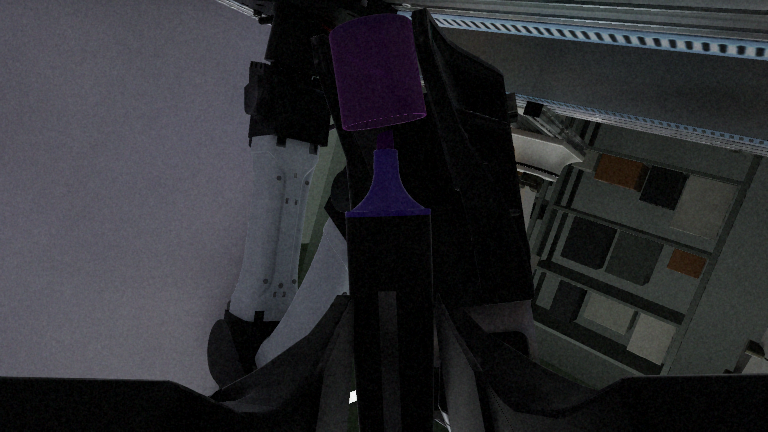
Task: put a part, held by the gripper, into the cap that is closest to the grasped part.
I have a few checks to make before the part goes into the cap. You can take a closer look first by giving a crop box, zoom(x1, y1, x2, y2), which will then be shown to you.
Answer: zoom(270, 70, 430, 230)
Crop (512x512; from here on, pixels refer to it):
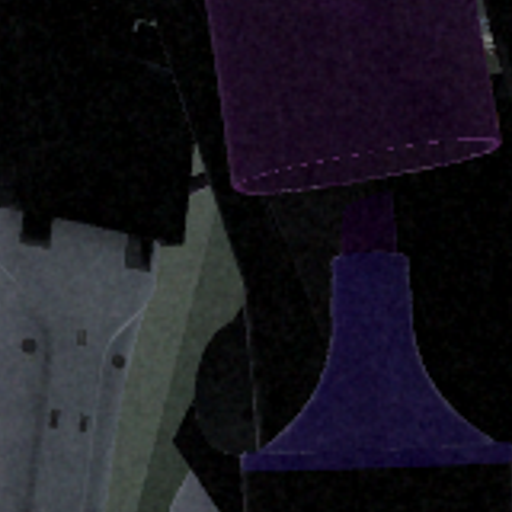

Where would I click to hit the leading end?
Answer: [368, 191]

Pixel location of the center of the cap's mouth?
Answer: [366, 166]

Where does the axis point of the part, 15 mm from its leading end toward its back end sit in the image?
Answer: [373, 340]

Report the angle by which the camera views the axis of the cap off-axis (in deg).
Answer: 81

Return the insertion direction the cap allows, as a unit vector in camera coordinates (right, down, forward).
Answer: [-0.16, -0.99, -0.04]

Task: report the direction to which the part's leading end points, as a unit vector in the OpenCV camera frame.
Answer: [-0.04, -1.00, -0.02]

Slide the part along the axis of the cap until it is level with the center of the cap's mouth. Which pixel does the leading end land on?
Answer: [364, 170]

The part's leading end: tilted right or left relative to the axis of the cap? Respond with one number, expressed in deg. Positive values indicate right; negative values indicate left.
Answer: 7

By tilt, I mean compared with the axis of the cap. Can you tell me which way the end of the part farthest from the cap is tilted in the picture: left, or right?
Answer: Left

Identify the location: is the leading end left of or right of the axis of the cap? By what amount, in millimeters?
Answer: 0.2 mm left
